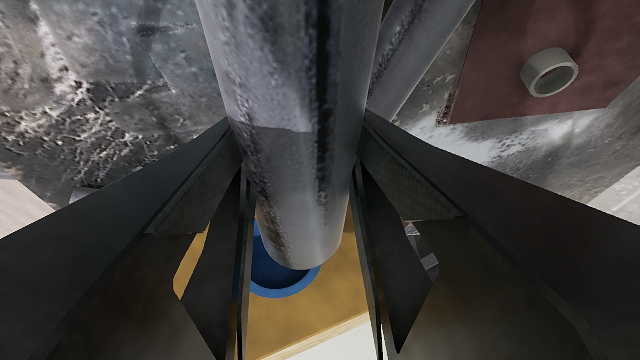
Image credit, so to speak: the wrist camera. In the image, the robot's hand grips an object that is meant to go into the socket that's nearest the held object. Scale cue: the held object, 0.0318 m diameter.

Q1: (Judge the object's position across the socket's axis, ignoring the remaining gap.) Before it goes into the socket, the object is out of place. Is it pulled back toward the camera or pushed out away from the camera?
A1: Pulled back
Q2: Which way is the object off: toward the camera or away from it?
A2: Toward the camera, 3 mm.
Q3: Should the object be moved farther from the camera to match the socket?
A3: Yes
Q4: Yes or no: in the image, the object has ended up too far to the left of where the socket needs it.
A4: No
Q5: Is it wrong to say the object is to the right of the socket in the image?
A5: No
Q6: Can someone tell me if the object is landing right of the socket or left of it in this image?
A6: It's landing right of it.
